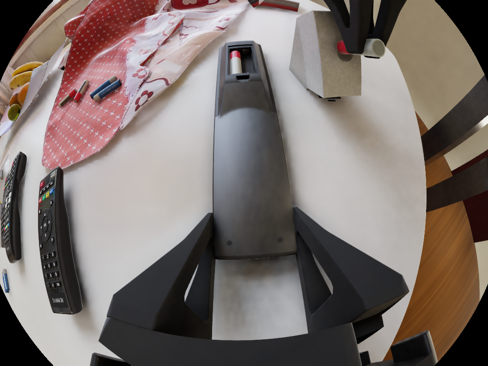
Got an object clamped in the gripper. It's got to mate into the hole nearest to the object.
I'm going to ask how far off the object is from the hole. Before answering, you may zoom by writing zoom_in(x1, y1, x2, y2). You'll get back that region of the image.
zoom_in(280, 0, 380, 100)
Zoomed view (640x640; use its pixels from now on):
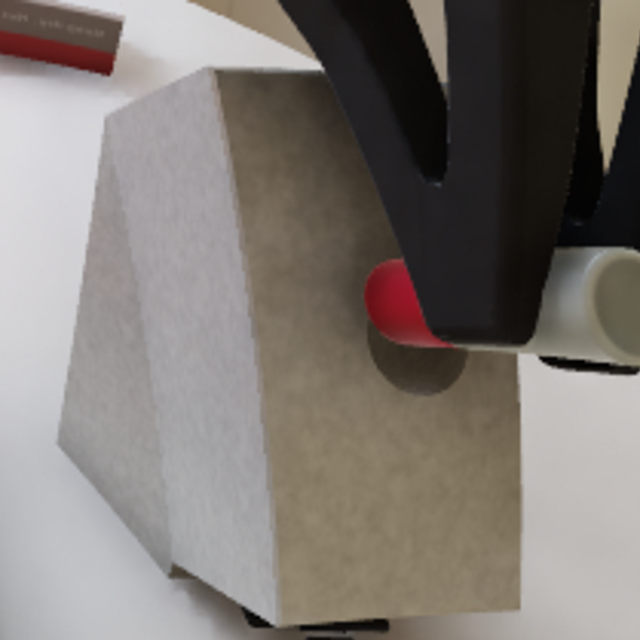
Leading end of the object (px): (398, 302)
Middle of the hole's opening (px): (419, 339)
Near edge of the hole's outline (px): (367, 335)
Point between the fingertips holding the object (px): (535, 356)
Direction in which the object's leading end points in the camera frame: [0.03, -0.63, 0.78]
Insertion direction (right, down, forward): [-0.03, -0.65, 0.76]

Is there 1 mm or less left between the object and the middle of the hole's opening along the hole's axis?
Yes

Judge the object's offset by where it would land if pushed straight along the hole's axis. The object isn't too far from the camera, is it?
No, it isn't.

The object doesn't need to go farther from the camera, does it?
Yes, it does.

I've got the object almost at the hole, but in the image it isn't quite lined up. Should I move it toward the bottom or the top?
bottom

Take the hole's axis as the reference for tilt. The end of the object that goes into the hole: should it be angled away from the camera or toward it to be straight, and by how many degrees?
Toward the camera, 3°
